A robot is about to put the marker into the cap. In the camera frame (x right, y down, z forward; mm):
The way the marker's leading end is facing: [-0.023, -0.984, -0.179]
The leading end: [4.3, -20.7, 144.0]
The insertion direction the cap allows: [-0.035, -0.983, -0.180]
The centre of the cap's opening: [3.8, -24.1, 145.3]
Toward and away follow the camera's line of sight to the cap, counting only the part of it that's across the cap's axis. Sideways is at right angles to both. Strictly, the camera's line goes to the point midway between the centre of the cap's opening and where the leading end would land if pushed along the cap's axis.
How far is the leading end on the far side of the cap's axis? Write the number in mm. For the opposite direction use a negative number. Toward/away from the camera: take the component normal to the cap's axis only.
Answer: -2

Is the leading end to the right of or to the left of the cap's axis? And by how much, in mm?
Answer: 0 mm

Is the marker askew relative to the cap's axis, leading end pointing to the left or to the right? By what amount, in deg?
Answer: right, 1 degree
